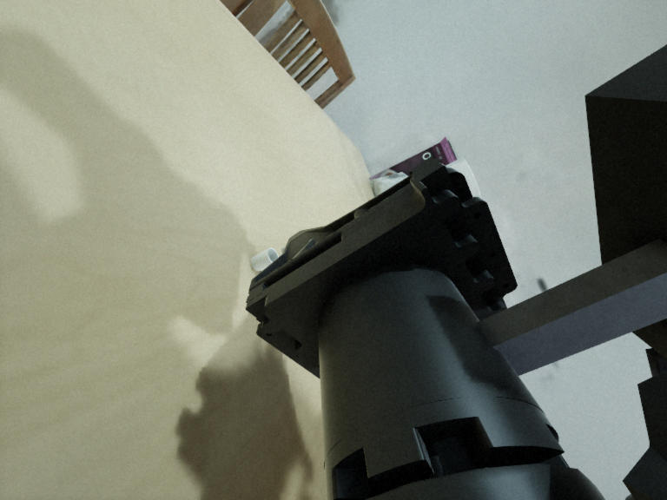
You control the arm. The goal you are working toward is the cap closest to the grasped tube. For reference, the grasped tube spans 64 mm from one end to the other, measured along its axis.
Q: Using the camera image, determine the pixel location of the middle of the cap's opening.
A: [273, 256]

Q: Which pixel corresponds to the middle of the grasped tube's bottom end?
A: [284, 251]

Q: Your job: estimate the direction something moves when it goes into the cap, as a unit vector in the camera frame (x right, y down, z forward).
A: [-0.86, 0.36, 0.35]

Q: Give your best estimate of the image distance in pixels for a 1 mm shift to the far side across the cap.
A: 0.7

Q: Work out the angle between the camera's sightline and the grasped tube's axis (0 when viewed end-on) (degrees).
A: 47.0°

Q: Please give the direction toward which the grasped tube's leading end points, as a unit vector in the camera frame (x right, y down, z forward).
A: [-0.82, 0.20, 0.54]

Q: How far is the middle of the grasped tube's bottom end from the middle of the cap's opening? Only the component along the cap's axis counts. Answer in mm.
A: 15.5 mm

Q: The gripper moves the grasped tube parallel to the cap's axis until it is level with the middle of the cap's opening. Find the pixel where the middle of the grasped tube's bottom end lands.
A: [269, 258]

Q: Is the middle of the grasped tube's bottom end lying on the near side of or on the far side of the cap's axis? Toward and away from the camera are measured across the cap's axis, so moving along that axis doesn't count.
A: Near side

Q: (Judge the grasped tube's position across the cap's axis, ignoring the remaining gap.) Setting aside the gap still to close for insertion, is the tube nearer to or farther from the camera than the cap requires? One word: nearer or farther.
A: nearer

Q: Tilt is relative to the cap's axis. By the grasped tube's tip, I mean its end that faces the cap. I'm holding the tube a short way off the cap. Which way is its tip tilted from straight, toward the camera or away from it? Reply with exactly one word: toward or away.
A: away
